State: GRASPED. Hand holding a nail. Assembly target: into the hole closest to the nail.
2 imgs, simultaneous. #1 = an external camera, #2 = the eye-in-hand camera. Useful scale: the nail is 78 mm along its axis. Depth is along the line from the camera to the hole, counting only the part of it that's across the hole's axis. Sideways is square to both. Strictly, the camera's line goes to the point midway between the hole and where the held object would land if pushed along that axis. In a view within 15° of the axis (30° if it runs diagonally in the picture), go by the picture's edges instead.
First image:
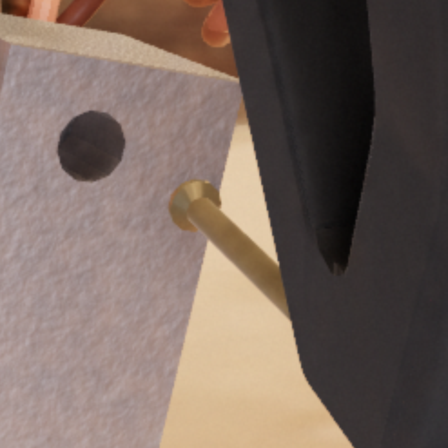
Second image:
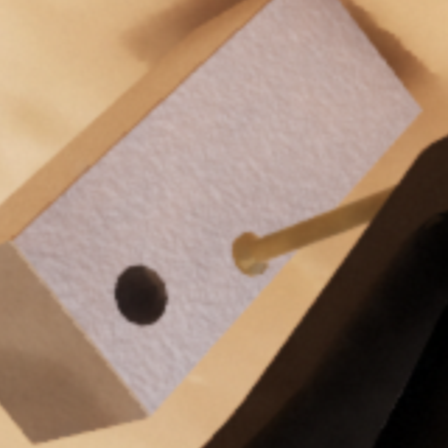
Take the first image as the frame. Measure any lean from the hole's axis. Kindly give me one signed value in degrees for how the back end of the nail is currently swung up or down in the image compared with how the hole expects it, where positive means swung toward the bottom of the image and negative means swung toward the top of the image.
+8°
